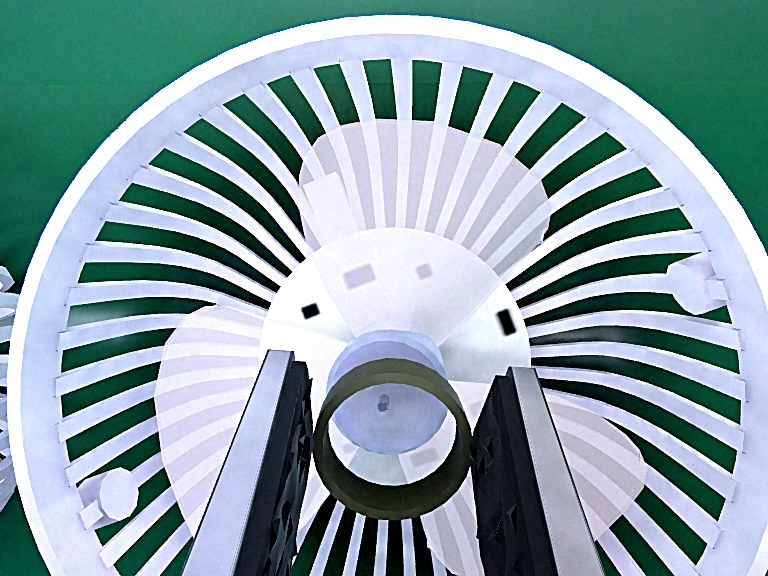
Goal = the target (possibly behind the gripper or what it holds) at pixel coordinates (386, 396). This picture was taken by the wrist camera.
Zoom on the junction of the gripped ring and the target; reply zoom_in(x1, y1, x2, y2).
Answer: zoom_in(290, 280, 560, 550)
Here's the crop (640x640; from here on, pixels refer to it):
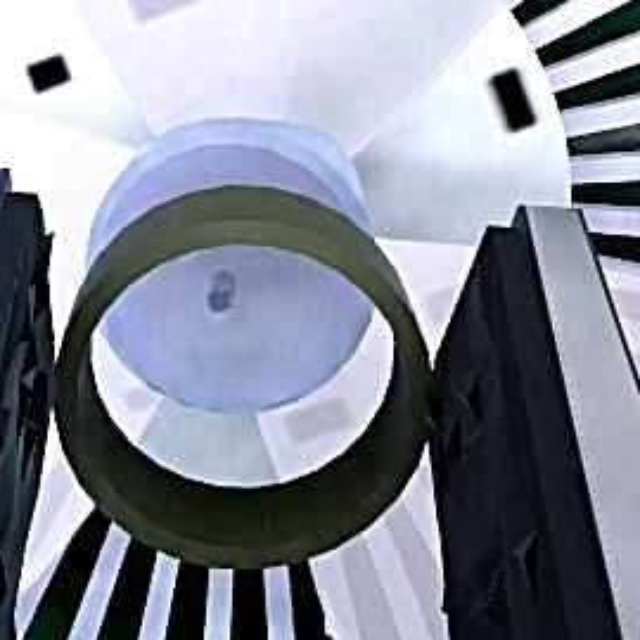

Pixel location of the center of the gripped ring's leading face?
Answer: (242, 351)

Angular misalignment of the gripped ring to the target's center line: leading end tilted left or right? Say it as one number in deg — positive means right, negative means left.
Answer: -5

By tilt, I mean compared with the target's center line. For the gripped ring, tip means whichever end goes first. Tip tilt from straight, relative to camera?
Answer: 6° toward the camera.

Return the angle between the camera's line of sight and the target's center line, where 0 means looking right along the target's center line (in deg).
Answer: 18 degrees

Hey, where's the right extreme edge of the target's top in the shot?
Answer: (372, 303)

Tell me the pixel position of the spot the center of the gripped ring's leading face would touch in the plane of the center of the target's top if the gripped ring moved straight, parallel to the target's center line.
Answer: (252, 274)

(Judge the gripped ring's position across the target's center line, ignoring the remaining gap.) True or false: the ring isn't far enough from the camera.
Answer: True

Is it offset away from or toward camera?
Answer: Toward

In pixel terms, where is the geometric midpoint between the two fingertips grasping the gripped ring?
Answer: (251, 300)

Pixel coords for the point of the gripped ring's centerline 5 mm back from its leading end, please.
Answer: (242, 383)

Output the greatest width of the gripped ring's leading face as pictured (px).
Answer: 349 px

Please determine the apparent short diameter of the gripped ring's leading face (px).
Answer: 320 px

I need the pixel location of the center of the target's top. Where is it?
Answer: (229, 277)

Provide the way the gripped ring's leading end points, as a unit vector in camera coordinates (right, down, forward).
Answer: [0.01, -0.18, 0.98]
